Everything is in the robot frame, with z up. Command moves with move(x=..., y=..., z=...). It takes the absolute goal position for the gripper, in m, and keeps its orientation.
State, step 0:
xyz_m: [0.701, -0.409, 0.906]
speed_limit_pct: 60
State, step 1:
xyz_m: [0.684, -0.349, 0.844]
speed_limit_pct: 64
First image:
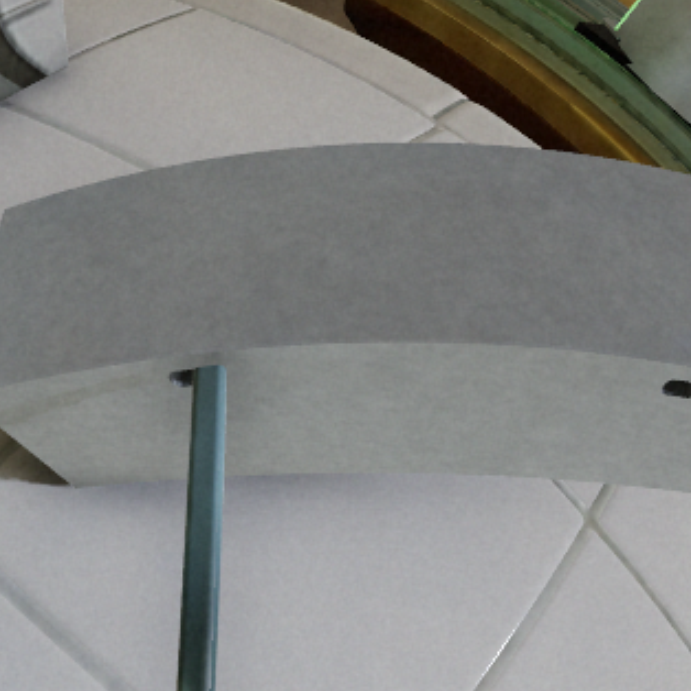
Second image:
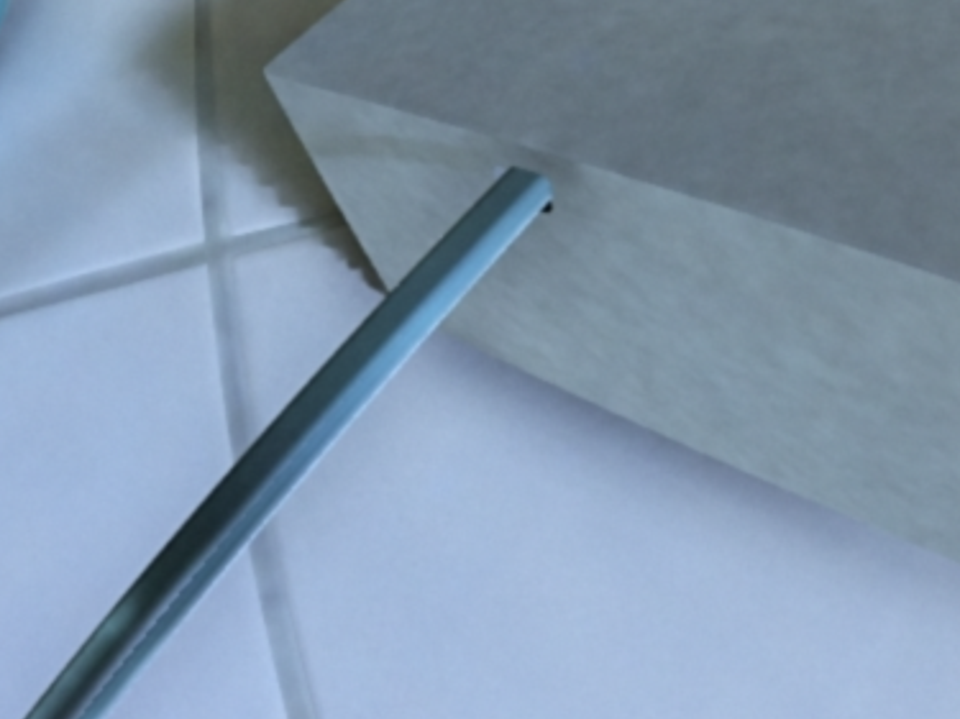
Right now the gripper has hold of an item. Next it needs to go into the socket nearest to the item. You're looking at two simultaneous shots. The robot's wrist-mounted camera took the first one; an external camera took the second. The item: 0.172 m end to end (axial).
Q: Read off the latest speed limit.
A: 64%

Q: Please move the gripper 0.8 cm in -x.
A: move(x=0.676, y=-0.349, z=0.844)
